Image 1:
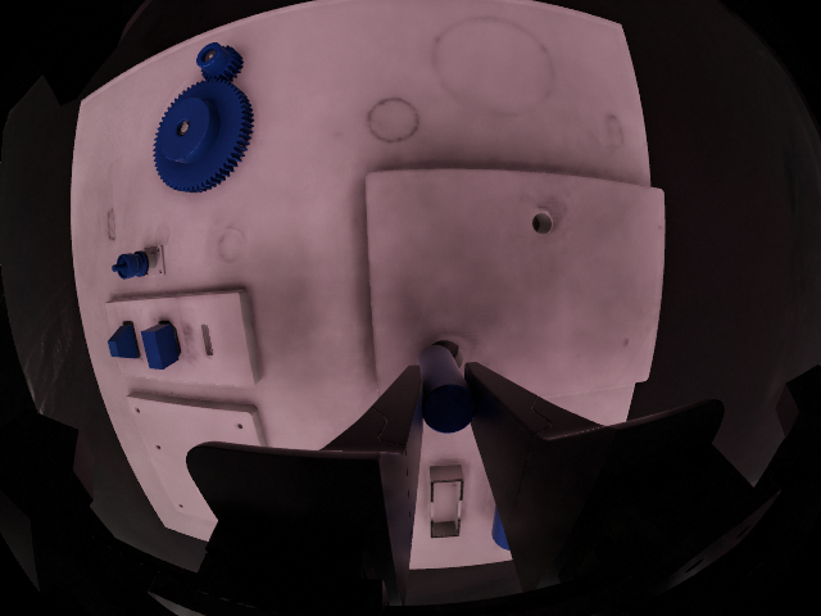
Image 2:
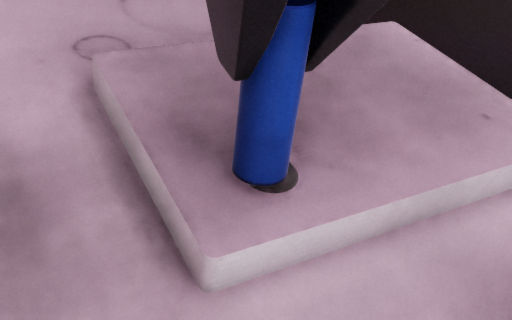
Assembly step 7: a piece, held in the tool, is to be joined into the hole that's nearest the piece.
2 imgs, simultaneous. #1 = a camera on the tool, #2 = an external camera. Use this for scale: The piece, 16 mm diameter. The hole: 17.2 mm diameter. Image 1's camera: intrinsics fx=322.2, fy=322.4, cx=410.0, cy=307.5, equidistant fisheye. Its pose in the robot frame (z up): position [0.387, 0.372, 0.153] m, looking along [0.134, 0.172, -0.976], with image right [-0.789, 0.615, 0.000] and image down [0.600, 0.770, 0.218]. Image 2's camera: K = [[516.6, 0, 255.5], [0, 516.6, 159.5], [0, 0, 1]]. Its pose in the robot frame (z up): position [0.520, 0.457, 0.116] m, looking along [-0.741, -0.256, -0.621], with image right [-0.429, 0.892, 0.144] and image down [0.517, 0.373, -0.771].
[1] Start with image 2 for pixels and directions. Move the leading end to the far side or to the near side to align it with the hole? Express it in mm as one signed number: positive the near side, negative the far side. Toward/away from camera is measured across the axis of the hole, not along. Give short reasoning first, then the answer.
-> Image 2: leading end at (259, 171), hole at (269, 172)
Image 1: leading end at (435, 362), hole at (443, 358)
Let g be the gap along the axis, d the offset away from image 2's camera, and s the offset to the right in image 2
s ≈ -2.9 mm
In image 2 it looks -0.1 mm out along the axis: 0.77 g + 0.64 d + 0.01 s = -0.1
In image 1 it looks 0.5 mm out along the axis: 0.38 g - 0.59 d + 0.71 s = 0.5
Solving: g = 2.3 mm, d = -2.9 mm
So: -2.9
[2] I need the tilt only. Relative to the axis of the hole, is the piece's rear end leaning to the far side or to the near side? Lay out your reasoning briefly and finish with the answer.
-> If it were straight, the piece would be seen about 50° from end-on
It's seen about 56° from end-on
Its rear end leans 56 - 50 = 6° to the far side, so its leading end points to the near side
So: Far side
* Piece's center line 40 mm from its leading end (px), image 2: (277, 37)
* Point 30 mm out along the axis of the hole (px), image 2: (287, 84)
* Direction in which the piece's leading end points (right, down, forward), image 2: [-0.11, 0.83, 0.55]
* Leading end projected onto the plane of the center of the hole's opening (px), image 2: (258, 176)
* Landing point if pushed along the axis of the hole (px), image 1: (434, 360)
